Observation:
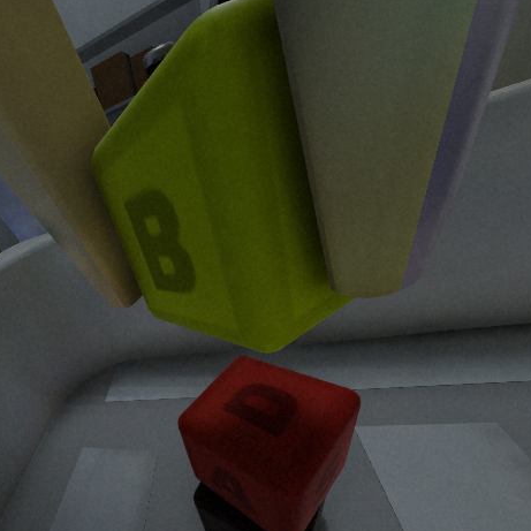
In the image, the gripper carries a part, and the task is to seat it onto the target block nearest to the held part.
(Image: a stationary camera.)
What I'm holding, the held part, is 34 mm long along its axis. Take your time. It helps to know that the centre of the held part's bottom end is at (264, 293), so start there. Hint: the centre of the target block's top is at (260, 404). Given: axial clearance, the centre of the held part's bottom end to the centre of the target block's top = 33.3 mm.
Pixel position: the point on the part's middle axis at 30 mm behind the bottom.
(226, 102)
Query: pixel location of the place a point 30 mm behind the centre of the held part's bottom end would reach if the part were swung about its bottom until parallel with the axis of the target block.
(258, 85)
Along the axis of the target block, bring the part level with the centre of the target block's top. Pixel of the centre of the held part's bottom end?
(267, 407)
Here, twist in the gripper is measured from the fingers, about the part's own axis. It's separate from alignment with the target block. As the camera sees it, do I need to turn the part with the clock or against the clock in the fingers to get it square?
against
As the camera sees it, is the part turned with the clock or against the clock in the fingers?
with
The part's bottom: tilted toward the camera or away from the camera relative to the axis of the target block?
Toward
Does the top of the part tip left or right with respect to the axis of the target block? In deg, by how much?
Left, 8 degrees
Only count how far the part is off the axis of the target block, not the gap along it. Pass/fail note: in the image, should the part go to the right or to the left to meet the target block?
To the left
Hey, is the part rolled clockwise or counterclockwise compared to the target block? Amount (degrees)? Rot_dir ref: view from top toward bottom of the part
Clockwise, 13 degrees
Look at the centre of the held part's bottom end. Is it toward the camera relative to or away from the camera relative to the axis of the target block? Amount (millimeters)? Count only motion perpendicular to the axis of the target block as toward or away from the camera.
Toward, 0.8 mm
